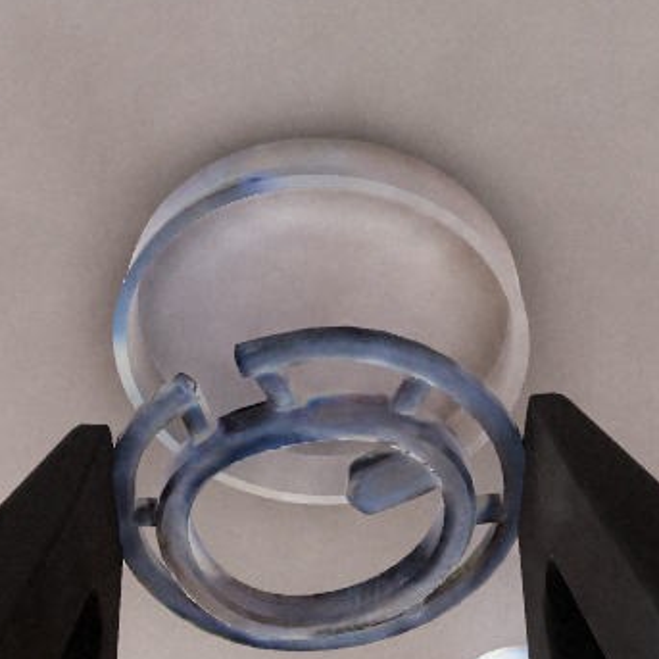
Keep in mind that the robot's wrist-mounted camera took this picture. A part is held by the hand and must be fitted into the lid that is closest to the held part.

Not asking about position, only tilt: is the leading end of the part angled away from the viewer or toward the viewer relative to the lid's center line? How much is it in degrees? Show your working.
If it were straight, the part would be seen about 44° from end-on
It's seen about 43° from end-on
Its rear end leans 44 - 43 = 1° toward the viewer, so its leading end points away from the viewer
So: away, 1°
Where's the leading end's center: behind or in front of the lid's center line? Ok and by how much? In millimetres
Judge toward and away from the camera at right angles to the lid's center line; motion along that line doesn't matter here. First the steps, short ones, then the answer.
Leading end at [310, 496], lid at [320, 355]
Gap along the axis ≈ 30.1 mm
Pushed straight in, it lands at [322, 306]
Its miss has a component of 49.4 px toward the viewer
Scale that way ≈ 7.11 px/mm
Offset = 49.4 / 7.11 = 6.9 mm
So: in front, 6.9 mm
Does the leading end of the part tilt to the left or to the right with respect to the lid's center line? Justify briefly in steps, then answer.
Leading end at [310, 496]
10 mm back along its center line: [311, 574]
If it were straight, that would be at [305, 575]
The difference has a component of 6.1 px to the right
At about 11.73 px/mm, that's 6.1 / 11.73 = 0.5 mm
Its rear end leans asin(0.5 / 10) = 3° that way, so its leading end points to the left
So: left
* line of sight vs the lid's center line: 38°
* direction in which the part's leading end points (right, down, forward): [-0.01, -0.42, 0.91]
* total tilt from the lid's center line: 3°
